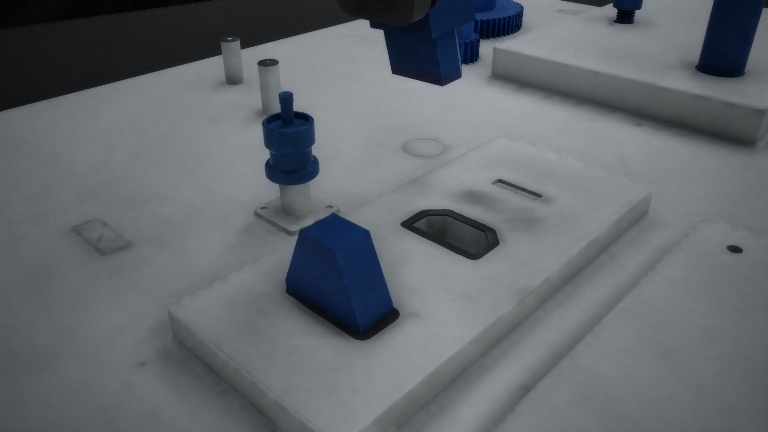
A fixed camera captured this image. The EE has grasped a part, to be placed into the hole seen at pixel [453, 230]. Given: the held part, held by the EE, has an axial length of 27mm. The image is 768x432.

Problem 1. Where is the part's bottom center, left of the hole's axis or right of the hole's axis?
left

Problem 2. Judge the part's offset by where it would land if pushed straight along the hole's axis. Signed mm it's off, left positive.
7 mm

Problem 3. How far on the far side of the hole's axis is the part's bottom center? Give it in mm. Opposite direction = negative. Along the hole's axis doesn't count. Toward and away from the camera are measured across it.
8

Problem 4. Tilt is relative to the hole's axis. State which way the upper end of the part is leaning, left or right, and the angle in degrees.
Left, 11 degrees

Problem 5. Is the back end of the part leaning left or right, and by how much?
Left, 11°
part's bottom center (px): (429, 74)
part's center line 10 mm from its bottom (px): (422, 29)
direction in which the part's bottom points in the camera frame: [0.20, 0.85, 0.49]
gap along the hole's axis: 35 mm
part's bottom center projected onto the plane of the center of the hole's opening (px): (424, 211)
